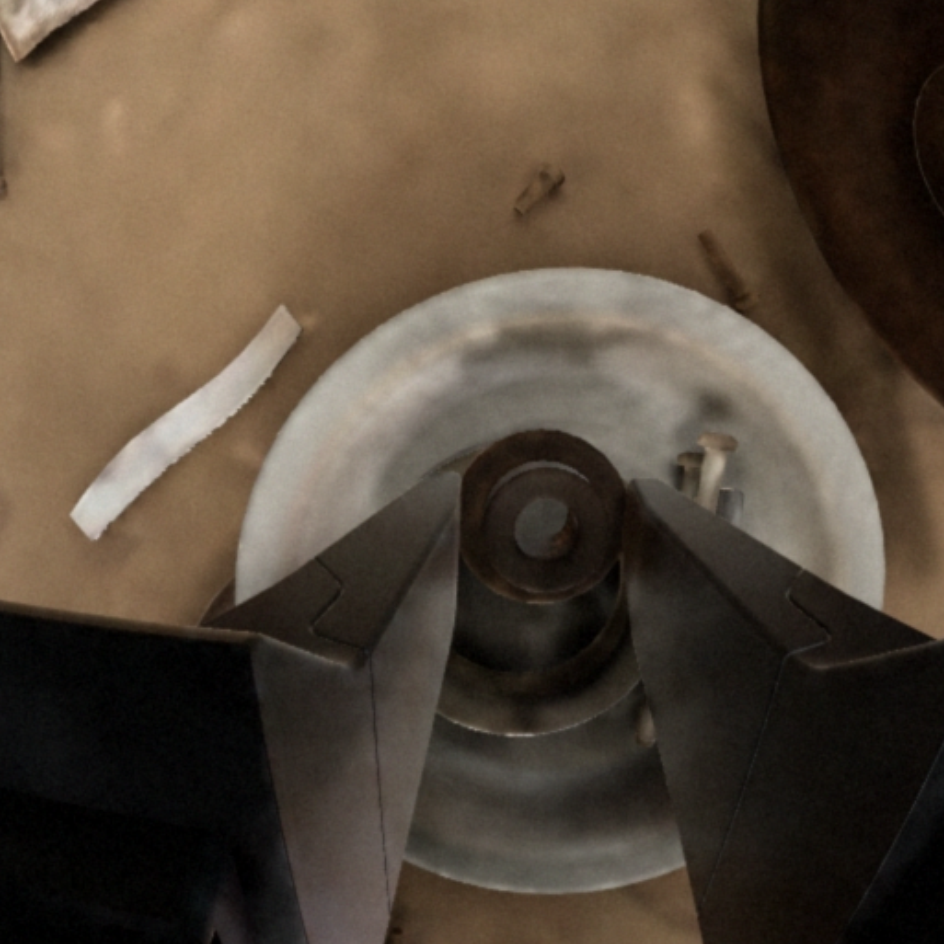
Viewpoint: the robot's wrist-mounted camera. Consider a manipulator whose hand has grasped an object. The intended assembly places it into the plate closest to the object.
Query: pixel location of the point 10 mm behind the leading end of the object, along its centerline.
[544, 524]

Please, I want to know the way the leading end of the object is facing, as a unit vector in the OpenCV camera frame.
[0.01, -0.01, 1.00]

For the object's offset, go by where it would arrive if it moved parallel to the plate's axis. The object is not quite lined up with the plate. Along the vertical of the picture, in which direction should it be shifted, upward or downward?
Downward

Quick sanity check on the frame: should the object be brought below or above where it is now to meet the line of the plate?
Below

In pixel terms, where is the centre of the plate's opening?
[572, 615]

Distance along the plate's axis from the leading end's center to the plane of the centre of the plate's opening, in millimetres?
1.2 mm

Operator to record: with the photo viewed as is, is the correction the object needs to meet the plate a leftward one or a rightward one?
Rightward

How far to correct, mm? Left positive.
-5.3 mm

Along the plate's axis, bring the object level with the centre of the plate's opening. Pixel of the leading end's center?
[539, 510]

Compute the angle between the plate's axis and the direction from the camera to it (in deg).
18°

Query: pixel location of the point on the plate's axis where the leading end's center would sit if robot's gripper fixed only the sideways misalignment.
[573, 617]

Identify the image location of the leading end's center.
[539, 511]
